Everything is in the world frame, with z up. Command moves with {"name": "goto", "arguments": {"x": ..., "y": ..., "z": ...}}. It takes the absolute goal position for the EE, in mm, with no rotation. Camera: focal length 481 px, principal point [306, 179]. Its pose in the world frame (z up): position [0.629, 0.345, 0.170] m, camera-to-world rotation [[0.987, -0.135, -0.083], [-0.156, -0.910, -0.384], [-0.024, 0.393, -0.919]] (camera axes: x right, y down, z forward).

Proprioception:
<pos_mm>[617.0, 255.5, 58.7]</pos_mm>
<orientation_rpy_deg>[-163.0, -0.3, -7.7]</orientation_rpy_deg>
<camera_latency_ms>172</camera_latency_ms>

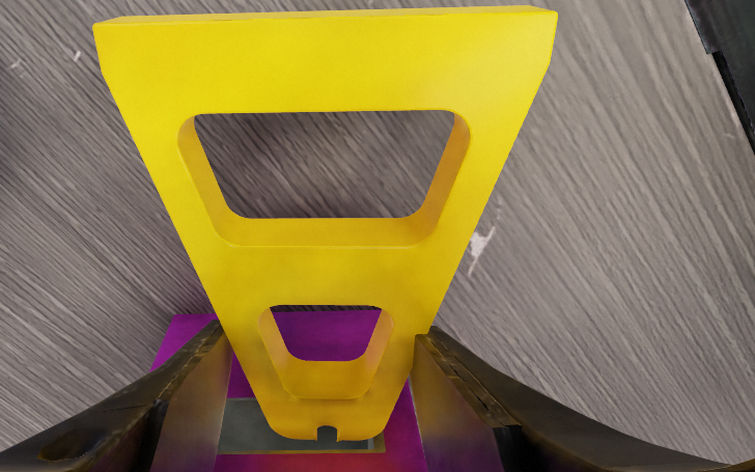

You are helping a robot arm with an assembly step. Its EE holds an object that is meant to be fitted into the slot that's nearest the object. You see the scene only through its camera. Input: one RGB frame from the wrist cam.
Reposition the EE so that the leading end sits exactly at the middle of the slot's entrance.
{"name": "goto", "arguments": {"x": 603.8, "y": 255.2, "z": 58.1}}

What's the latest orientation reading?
[-163.0, -0.3, -7.7]
